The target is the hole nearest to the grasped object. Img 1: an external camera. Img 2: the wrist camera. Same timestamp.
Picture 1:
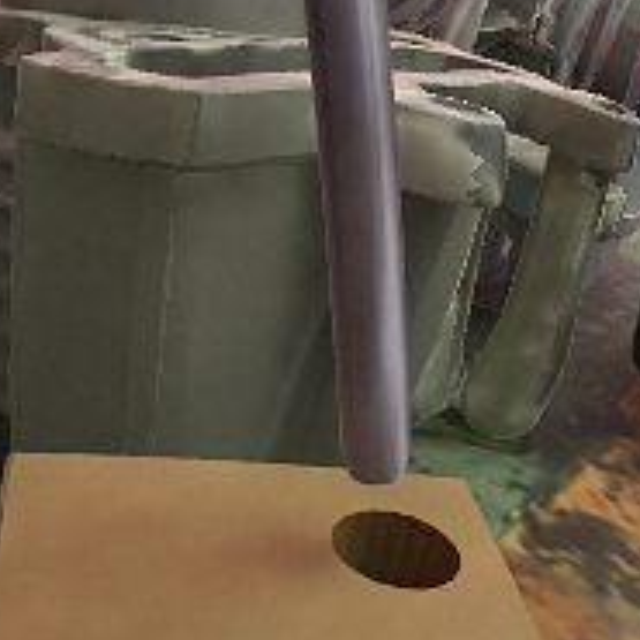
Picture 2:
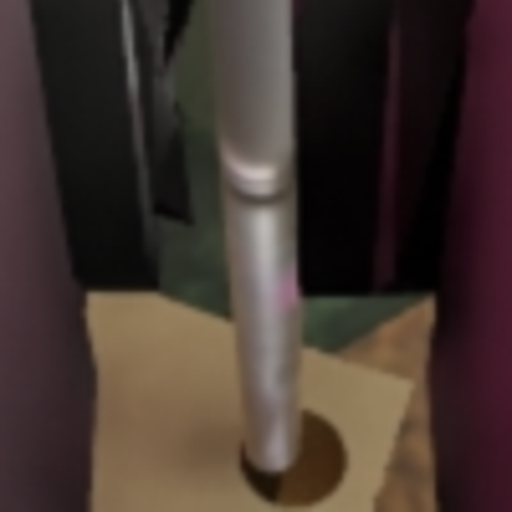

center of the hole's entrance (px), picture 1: (396, 548)
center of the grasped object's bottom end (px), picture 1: (377, 470)
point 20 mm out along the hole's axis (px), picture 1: (454, 326)
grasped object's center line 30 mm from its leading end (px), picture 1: (351, 71)
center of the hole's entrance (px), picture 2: (293, 458)
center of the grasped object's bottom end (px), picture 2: (272, 451)
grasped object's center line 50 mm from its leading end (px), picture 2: (267, 310)
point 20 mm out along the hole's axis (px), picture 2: (339, 439)
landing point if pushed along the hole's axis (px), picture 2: (256, 457)
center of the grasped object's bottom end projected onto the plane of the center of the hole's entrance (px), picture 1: (356, 554)
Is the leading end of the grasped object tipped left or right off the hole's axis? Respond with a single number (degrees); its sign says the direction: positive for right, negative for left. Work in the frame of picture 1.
13
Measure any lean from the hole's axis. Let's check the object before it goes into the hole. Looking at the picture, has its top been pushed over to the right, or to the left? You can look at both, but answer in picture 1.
Left
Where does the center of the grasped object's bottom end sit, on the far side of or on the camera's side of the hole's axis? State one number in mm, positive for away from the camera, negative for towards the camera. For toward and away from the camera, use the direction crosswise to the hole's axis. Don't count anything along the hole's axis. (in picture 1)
-2.3
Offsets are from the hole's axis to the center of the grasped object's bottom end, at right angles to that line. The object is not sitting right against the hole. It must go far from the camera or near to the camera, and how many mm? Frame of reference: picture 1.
Far from the camera, by 2.3 mm.
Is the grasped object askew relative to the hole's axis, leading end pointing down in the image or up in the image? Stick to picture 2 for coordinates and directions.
down
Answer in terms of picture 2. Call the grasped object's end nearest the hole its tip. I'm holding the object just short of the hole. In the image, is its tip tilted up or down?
Down
